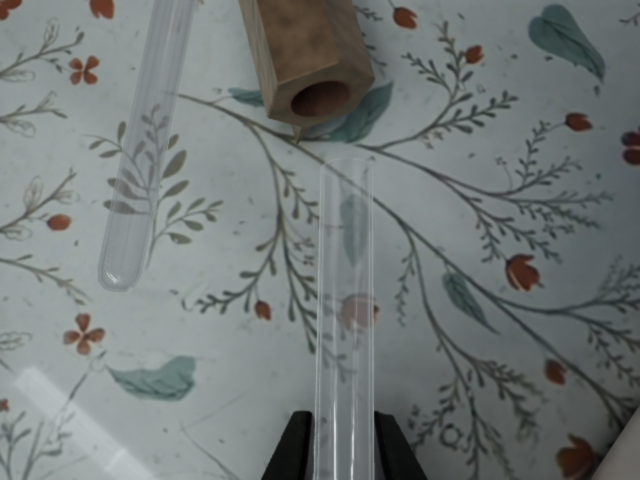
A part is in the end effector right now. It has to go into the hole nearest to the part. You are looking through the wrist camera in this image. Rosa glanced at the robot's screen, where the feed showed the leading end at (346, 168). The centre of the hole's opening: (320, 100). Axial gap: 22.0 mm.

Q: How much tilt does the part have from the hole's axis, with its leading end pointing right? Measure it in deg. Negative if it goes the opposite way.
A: 14.9
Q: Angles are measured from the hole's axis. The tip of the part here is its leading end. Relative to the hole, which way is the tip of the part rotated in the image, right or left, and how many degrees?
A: Right, 14.9 degrees
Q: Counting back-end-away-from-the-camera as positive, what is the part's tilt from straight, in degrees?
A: -5.7 degrees
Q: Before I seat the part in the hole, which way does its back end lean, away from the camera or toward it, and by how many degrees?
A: Toward the camera, by 5.7 degrees.
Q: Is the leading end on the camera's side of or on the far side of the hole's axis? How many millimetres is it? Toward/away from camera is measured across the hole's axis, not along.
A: Camera's side, 2.9 mm
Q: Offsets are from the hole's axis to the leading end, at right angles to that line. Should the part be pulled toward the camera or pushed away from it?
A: pushed
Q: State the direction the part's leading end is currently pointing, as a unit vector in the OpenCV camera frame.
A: [0.02, -0.97, 0.22]
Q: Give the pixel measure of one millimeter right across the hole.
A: 3.7
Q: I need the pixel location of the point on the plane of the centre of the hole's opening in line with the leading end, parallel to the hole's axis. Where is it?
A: (325, 92)
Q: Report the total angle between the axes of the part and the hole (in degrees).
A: 15.9°
